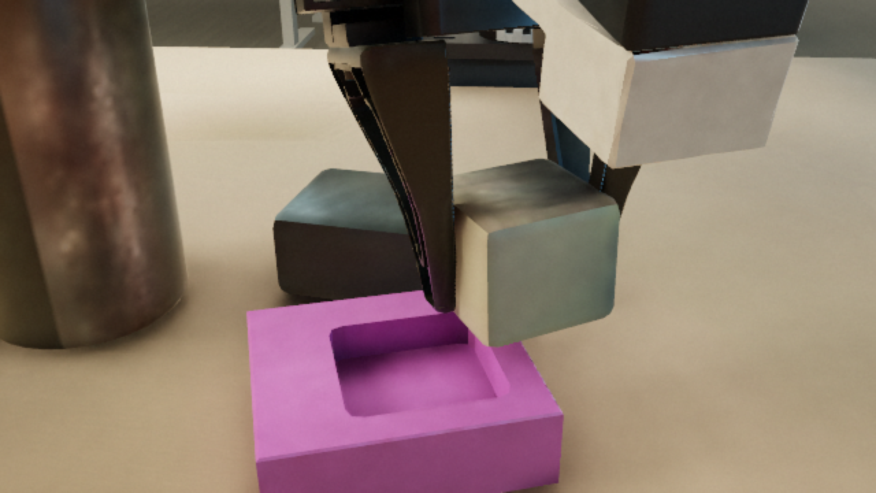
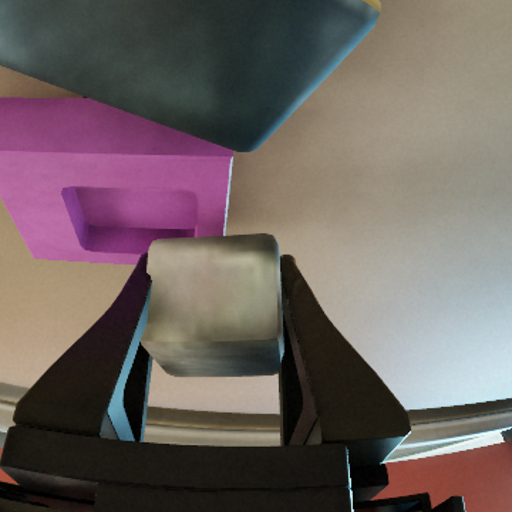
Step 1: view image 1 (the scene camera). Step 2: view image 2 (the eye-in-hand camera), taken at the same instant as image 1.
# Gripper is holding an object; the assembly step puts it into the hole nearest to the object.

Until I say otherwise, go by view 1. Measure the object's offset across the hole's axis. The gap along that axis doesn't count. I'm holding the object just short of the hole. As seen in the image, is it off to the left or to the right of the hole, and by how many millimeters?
To the right, 28.9 mm
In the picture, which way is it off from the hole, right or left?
right
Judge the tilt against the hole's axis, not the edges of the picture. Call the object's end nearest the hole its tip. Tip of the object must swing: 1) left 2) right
1
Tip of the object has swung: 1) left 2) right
2
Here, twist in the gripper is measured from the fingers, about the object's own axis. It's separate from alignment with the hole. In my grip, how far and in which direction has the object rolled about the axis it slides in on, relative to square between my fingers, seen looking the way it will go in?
8° counterclockwise
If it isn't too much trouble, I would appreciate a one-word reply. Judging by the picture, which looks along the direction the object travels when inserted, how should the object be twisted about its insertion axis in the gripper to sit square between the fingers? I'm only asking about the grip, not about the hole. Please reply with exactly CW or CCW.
CW
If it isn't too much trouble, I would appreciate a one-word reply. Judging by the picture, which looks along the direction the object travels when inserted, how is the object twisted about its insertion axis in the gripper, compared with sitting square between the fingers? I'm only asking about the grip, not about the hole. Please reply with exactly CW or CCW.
CCW
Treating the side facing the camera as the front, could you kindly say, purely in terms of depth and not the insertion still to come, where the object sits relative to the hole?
Behind it
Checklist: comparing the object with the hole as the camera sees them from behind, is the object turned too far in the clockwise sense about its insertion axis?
No
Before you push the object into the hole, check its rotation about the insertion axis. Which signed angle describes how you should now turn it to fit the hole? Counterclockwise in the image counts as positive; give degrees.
-10°
